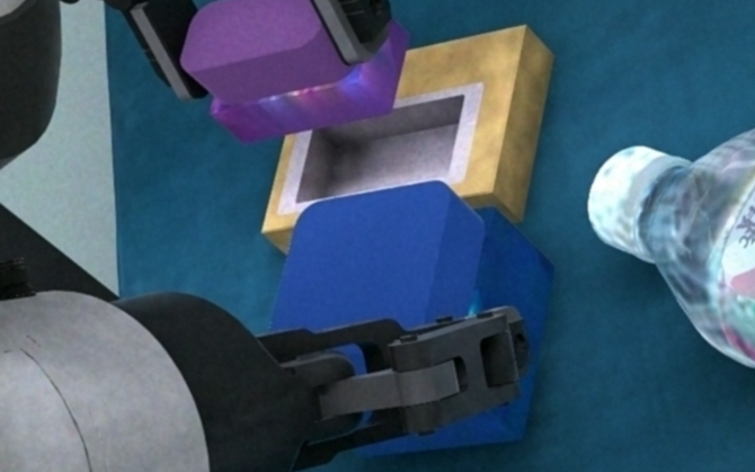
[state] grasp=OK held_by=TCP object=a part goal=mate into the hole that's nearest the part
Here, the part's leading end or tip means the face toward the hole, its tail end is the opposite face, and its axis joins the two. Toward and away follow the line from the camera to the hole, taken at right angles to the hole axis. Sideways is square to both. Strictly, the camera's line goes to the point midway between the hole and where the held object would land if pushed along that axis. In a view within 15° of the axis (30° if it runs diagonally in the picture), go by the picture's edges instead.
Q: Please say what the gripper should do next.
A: Move the part 2 mm down in the image and 2 mm towards the camera. Then push it straight in.
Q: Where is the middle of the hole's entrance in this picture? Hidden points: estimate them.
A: (379, 149)
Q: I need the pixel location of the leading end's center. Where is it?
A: (325, 89)
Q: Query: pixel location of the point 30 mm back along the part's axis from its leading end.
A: (271, 39)
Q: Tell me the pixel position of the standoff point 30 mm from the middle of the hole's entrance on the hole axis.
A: (329, 101)
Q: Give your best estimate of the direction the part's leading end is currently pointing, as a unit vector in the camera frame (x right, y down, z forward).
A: [0.57, 0.49, 0.66]
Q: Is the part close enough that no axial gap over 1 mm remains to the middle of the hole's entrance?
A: no
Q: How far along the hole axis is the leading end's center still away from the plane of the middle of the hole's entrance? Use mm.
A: 33 mm
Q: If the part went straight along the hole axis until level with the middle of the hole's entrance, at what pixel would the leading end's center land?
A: (380, 142)
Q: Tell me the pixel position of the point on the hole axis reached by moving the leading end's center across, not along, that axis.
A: (323, 96)
